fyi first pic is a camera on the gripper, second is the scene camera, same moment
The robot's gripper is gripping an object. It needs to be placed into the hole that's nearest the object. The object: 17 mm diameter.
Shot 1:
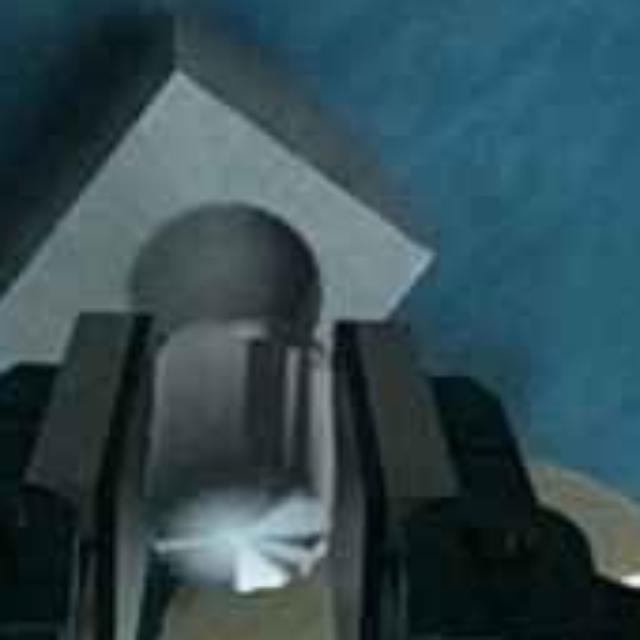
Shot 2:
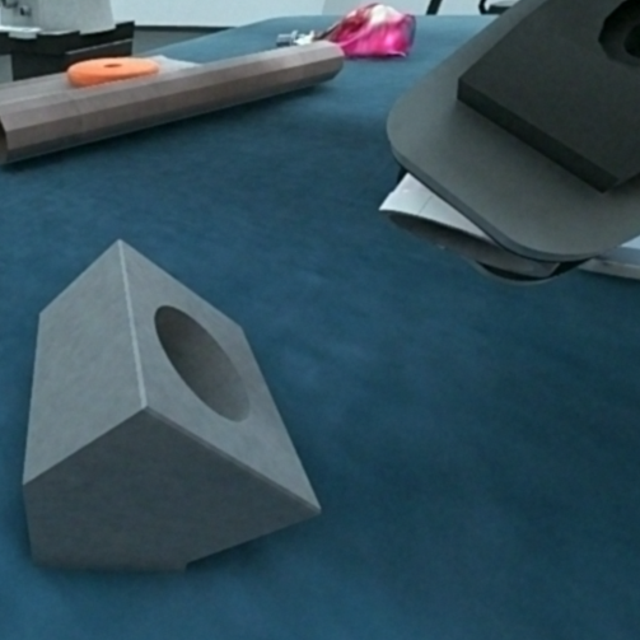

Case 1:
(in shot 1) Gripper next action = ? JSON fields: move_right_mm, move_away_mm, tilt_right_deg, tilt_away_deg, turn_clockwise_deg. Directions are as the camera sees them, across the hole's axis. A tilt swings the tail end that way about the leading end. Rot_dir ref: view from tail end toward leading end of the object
{"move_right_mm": -1.0, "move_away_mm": 4.6, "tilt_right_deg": 6, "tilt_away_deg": -22, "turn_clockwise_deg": 0}
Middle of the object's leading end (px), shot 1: (243, 382)
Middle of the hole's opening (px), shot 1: (224, 296)
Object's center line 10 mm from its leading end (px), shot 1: (240, 464)
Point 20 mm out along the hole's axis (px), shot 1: (231, 363)
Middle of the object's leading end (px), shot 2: (454, 241)
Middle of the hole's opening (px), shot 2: (202, 359)
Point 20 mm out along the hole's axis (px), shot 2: (309, 288)
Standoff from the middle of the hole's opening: 36.0 mm
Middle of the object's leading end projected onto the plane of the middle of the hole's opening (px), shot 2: (218, 384)
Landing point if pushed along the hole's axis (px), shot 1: (229, 256)
